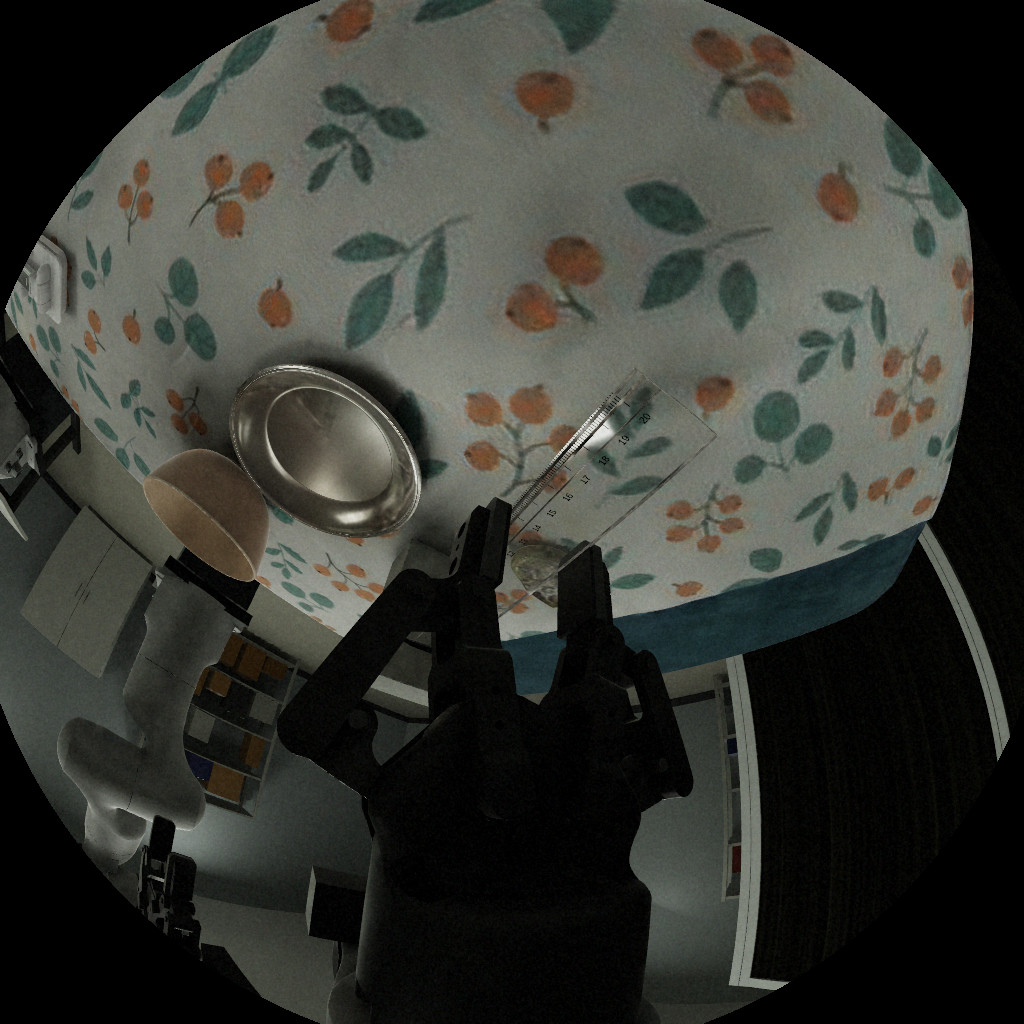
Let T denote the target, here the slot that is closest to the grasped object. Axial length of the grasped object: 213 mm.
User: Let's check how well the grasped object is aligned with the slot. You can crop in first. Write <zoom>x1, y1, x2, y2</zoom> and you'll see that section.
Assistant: <zoom>380, 600, 480, 700</zoom>
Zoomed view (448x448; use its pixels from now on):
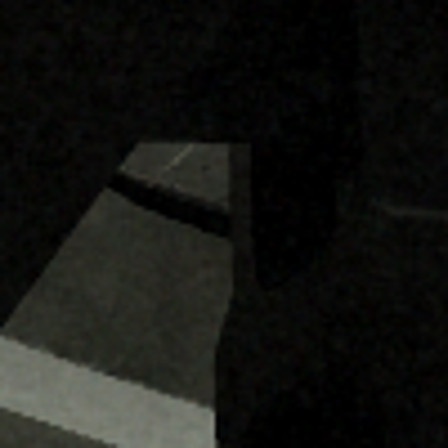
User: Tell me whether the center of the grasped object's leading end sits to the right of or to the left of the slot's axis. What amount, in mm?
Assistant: Left, 0.3 mm
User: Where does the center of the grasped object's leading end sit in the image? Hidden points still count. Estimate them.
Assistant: (205, 203)
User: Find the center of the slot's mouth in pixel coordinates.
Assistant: (196, 211)
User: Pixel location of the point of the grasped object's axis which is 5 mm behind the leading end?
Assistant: (216, 193)
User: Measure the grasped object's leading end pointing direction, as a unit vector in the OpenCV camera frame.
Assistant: [-0.50, 0.57, 0.65]
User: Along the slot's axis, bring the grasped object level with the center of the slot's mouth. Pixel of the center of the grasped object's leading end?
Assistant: (194, 209)
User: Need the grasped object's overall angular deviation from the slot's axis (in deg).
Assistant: 5 degrees
